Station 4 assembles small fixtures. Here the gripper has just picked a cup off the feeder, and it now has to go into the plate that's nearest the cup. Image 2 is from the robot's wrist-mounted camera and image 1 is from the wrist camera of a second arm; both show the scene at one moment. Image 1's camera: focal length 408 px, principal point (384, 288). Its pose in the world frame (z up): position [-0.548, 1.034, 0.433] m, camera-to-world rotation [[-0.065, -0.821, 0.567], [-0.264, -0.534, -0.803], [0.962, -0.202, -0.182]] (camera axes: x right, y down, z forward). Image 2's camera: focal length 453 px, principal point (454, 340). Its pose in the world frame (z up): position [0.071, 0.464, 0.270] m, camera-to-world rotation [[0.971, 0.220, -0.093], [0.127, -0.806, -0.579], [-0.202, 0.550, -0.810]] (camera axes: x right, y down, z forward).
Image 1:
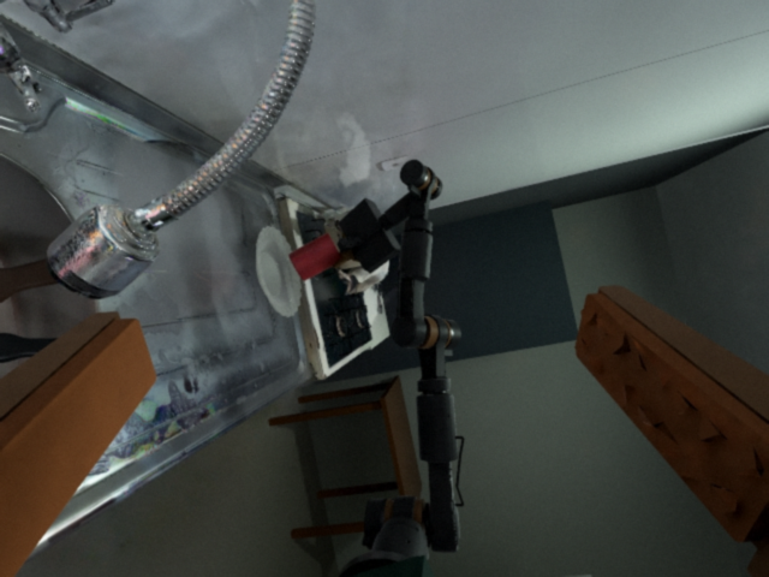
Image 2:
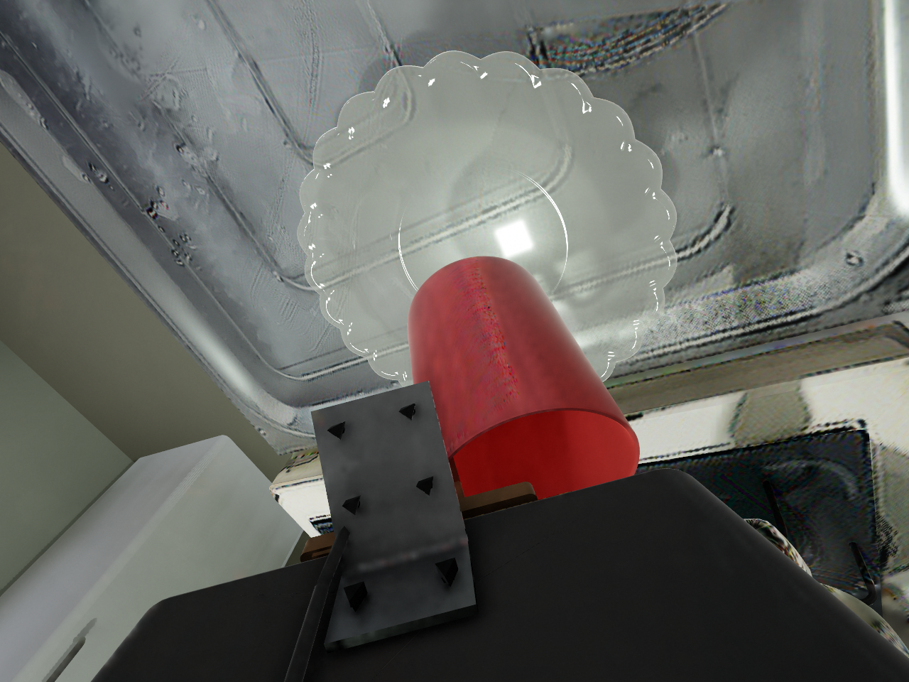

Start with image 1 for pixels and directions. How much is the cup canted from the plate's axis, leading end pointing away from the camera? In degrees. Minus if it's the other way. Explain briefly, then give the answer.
If it were straight, the cup would be seen about 68° from end-on
It's seen about 84° from end-on
Its tail end leans 84 - 68 = 16° away from the camera, so its leading end points toward the camera
So: -16
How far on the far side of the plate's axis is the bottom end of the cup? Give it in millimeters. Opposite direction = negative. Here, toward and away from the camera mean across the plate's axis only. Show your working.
Image 1: leading end at (296, 267), plate at (280, 271)
Image 2: leading end at (476, 316), plate at (473, 271)
Let g be the gap along the axis, d the offset away from image 1's camera, and s the offset downward in image 1
s ≈ -1.2 mm
In image 1 it looks 36.3 mm out along the axis: 0.91 g + 0.4 d = 36.3
In image 2 it looks 10.3 mm across the axis (right is positive): 0.78 d - 0.62 s = 10.3
Solving: g = 34.5 mm, d = 12.3 mm
So: 12.3
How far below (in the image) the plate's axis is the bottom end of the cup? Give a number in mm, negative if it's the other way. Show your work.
Leading end at (296, 267), plate at (280, 271)
Gap along the axis ≈ 34.3 mm
Pushed straight in, it lands at (282, 270)
Its miss has a component of 0.5 px up in the image
Scale that way ≈ 0.42 px/mm
Offset = 0.5 / 0.42 = 1.2 mm
So: -1.2
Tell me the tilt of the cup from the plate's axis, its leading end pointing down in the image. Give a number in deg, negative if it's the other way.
16
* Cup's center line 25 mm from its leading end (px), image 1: (305, 262)
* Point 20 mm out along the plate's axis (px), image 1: (288, 269)
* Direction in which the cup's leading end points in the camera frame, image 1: [-0.87, 0.48, -0.05]
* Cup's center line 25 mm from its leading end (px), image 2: (486, 344)
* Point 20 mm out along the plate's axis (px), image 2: (467, 287)
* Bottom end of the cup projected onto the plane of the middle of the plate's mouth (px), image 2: (485, 287)
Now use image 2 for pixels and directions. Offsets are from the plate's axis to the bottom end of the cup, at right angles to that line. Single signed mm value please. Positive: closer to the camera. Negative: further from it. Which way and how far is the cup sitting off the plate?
-7.0
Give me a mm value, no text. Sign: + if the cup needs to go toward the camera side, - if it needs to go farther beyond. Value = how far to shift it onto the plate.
7.0
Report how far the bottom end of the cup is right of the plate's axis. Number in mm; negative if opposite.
10.0
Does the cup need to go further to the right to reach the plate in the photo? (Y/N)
N
